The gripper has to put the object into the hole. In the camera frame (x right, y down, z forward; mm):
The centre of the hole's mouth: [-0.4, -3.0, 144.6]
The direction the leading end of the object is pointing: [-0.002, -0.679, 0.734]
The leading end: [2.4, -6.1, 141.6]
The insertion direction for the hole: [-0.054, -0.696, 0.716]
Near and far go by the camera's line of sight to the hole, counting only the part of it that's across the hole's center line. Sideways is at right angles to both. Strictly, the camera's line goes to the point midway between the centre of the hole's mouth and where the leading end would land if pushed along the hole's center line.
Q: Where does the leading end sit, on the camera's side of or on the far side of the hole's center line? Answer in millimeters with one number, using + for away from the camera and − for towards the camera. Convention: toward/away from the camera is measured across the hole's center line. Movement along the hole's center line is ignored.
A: -4.1
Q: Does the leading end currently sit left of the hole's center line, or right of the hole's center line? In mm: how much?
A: 3.1 mm right
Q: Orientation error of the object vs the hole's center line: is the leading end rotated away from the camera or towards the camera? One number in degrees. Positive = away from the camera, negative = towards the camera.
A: 2
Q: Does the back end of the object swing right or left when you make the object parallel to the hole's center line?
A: right
